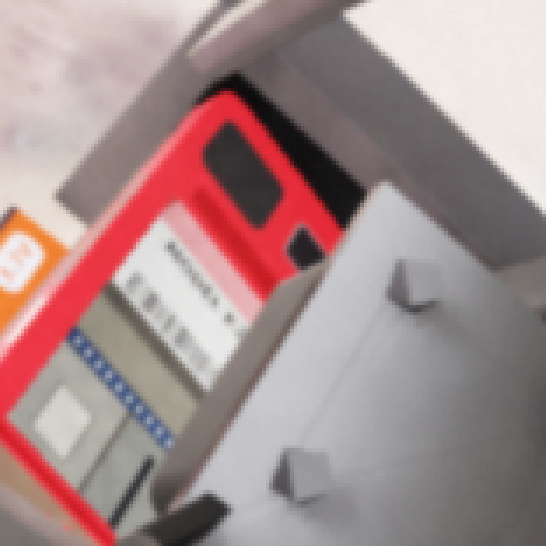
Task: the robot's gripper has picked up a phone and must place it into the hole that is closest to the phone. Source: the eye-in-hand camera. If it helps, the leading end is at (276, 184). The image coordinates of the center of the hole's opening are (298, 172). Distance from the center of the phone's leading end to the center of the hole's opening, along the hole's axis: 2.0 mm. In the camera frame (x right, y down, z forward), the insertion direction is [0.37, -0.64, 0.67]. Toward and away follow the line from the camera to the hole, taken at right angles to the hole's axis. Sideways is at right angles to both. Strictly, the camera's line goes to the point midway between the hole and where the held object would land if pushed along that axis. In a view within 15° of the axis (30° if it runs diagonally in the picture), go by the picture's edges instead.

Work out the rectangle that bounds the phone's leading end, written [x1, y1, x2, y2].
[190, 88, 359, 273]

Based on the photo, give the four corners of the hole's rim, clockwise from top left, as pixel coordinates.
(229, 63), (413, 235), (361, 275), (184, 112)

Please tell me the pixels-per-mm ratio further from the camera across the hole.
3.9

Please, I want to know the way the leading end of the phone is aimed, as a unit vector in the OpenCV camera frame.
[0.36, -0.66, 0.66]

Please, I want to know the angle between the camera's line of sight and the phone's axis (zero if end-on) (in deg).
38°

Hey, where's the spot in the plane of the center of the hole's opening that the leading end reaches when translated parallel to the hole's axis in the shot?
(279, 179)

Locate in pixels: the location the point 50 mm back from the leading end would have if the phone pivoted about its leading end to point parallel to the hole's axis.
(176, 323)

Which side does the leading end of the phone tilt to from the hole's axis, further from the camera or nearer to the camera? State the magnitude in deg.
Nearer, 1°

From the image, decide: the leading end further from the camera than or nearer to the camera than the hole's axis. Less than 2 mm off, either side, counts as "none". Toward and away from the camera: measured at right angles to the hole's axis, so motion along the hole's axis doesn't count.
Further

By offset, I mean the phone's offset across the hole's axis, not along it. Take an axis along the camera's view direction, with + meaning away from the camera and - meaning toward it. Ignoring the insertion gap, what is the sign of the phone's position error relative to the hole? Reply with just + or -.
+

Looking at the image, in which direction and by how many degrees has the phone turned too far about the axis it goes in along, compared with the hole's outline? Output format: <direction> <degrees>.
clockwise 12

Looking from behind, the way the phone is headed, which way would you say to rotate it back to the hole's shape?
Counterclockwise.

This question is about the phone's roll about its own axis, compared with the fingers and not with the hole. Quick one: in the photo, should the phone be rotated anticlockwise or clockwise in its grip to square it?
It should be rotated anticlockwise in its grip.

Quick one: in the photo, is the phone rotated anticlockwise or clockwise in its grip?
It's rotated clockwise in its grip.
